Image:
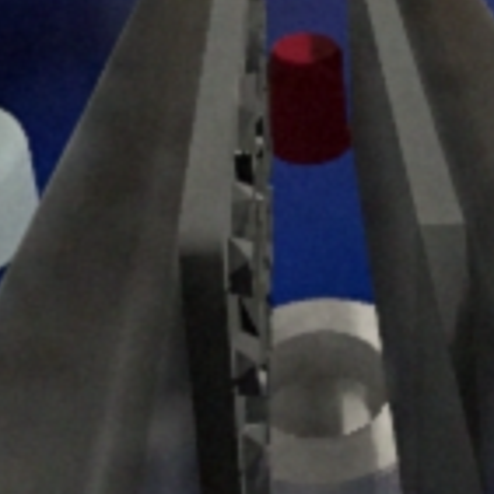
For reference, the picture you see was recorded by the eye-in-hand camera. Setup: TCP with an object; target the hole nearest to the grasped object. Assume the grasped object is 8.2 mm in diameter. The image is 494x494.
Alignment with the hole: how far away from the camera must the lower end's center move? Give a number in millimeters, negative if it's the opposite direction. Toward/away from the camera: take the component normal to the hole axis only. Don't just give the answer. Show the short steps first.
Lower end at (309, 141), hole at (320, 380)
Gap along the axis ≈ 22.8 mm
Pushed straight in, it lands at (321, 333)
Its miss has a component of 46.8 px away from the camera
Scale that way ≈ 7.28 px/mm
Offset = 46.8 / 7.28 = 6.4 mm
=> -6.4

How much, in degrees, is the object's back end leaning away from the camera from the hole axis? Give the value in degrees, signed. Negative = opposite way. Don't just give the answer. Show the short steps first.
Lower end at (309, 141)
10 mm back along its center line: (305, 47)
If it were straight, that would be at (303, 45)
The difference has a component of 1.3 px towards the camera
At about 4.72 px/mm, that's 1.3 / 4.72 = 0.3 mm
Its back end leans asin(0.3 / 10) = 2° that way, so its lower end points away from the camera
=> -2

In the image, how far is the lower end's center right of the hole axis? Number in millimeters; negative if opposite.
0.4
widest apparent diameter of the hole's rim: 143 px
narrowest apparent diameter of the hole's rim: 108 px
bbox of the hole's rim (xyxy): [249, 330, 392, 438]
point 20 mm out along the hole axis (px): (309, 206)
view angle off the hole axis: 46°
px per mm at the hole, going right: 10.3
